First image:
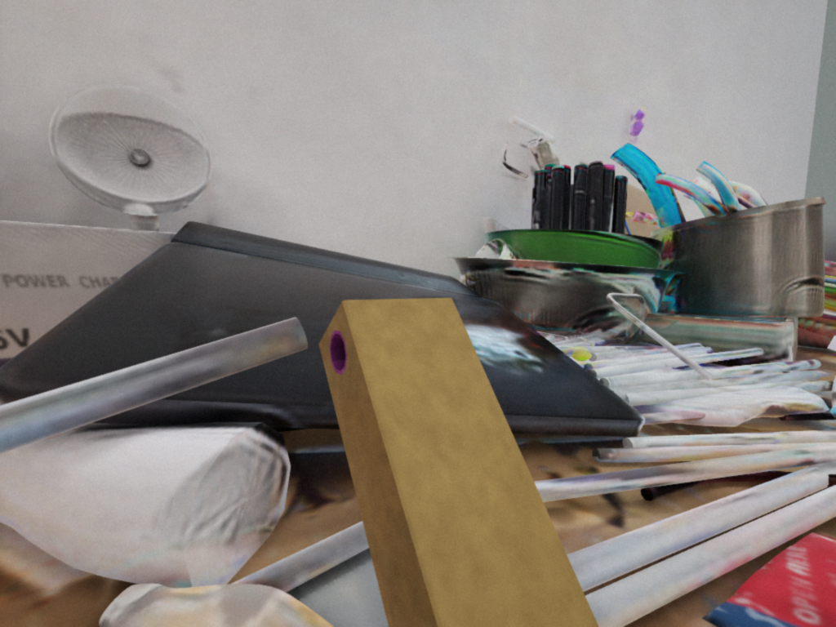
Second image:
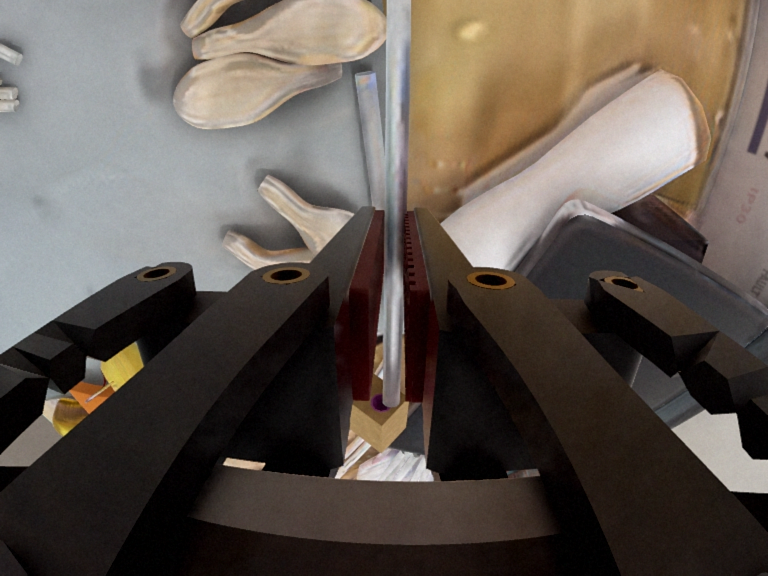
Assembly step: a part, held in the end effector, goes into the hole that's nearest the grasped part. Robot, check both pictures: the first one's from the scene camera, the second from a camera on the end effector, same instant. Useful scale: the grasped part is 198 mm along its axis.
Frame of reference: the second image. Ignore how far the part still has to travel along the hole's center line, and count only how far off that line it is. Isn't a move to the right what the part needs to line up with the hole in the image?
No

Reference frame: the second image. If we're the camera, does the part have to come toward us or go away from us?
away from us

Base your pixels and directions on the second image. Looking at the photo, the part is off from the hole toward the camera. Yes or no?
Yes

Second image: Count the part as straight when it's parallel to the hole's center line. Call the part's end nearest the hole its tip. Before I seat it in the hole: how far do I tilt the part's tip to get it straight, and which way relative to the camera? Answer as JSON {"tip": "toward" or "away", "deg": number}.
{"tip": "away", "deg": 15}
